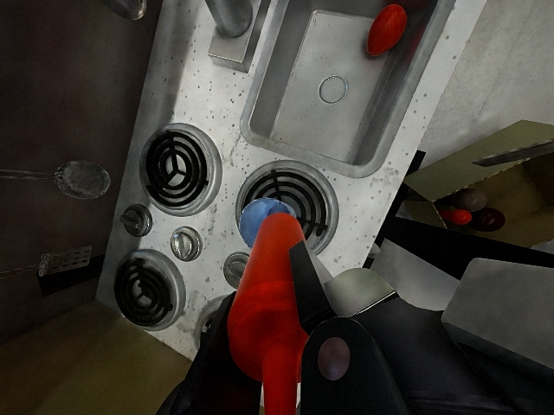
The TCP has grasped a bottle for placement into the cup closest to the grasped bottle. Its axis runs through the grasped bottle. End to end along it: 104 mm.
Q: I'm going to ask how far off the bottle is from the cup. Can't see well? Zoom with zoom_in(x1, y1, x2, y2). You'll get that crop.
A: zoom_in(80, 115, 380, 415)
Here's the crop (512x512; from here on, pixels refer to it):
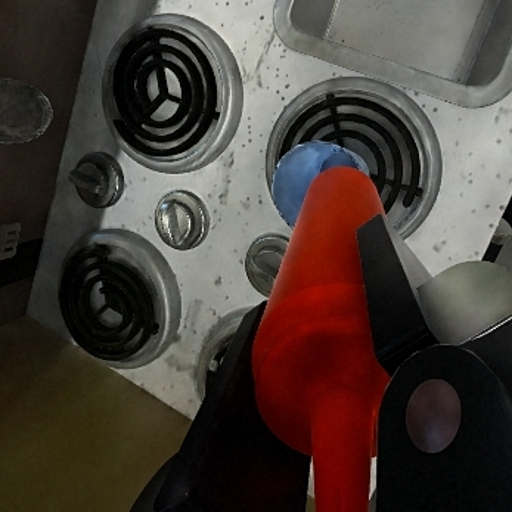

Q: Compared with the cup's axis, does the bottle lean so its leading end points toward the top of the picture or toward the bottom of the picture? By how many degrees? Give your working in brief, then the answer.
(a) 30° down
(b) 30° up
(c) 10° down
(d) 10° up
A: Leading end at [342, 200]
50 mm back along its center line: [342, 264]
If it were straight, that would be at [308, 235]
The difference has a component of 28.1 px toward the bottom of the picture
At about 3.34 px/mm, that's 28.1 / 3.34 = 8.4 mm
Its tail end leans asin(8.4 / 50) = 10° that way, so its leading end points toward the top of the picture
Answer: d

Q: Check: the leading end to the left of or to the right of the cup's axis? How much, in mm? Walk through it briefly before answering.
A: Leading end at [342, 200], cup at [317, 189]
Gap along the axis ≈ 5.5 mm
Pushed straight in, it lands at [344, 197]
Its miss has a component of 27.2 px to the right
Scale that way ≈ 2.0 px/mm
Offset = 27.2 / 2.0 = 13.6 mm
Answer: Right, 13.6 mm

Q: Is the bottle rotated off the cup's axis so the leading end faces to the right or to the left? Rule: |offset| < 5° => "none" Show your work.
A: Leading end at [342, 200]
50 mm back along its center line: [342, 264]
If it were straight, that would be at [308, 235]
The difference has a component of 32.0 px to the right
At about 3.32 px/mm, that's 32.0 / 3.32 = 9.6 mm
Its tail end leans asin(9.6 / 50) = 11° that way, so its leading end points to the left
Answer: Left

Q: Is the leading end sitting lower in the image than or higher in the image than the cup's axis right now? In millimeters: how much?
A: Lower, 3.4 mm

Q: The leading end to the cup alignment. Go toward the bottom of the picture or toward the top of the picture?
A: Up

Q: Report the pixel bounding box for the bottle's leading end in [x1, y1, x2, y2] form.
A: [306, 165, 378, 232]

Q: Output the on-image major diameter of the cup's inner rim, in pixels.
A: 93 px

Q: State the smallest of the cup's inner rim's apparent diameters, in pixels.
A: 88 px

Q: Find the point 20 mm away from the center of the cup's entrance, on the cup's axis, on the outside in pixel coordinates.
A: [303, 197]

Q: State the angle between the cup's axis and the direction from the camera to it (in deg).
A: 19°

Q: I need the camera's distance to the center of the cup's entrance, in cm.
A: 14.1 cm

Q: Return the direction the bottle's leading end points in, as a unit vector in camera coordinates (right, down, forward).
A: [0.02, -0.23, 0.97]
